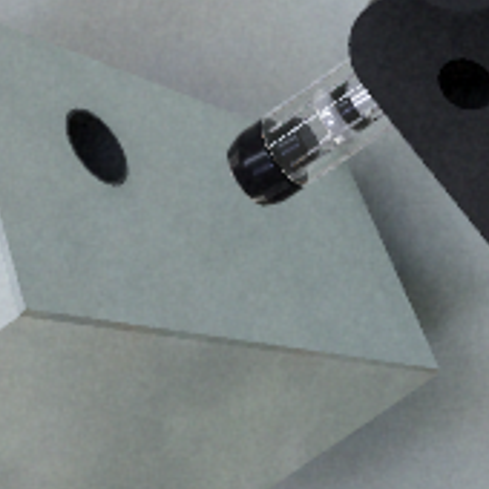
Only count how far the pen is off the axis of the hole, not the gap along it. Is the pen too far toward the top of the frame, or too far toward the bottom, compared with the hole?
Too far toward the bottom
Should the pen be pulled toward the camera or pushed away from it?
pushed
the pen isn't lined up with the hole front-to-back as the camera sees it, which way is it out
forward, toward the camera
